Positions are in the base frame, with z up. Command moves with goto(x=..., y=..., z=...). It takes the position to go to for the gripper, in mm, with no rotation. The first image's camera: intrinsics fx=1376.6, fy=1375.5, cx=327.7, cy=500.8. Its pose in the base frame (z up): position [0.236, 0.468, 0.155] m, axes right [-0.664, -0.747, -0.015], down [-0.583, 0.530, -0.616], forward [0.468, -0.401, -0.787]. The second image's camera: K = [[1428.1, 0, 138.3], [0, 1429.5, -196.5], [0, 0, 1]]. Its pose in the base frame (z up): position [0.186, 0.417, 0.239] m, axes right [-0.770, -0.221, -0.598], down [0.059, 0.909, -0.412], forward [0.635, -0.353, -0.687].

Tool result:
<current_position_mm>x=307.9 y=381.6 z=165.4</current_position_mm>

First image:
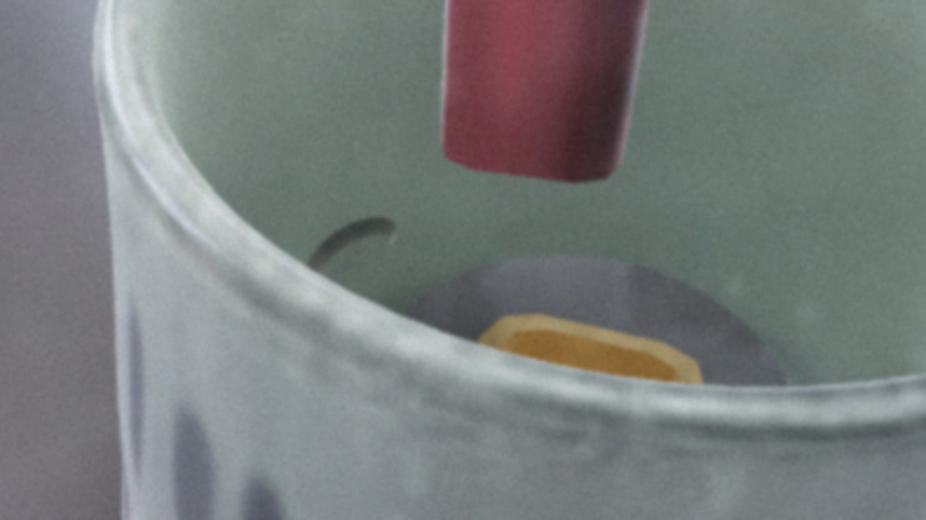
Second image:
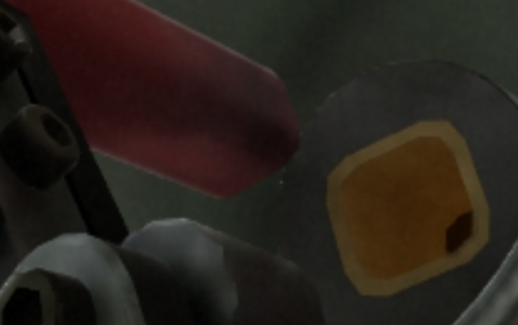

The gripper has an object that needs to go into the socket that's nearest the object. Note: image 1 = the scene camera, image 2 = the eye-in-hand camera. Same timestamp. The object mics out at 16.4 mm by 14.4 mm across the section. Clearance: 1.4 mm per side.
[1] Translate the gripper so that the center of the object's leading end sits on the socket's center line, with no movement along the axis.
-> goto(x=295.7, y=384.7, z=165.4)
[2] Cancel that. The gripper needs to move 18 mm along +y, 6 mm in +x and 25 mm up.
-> goto(x=313.9, y=399.6, z=190.4)
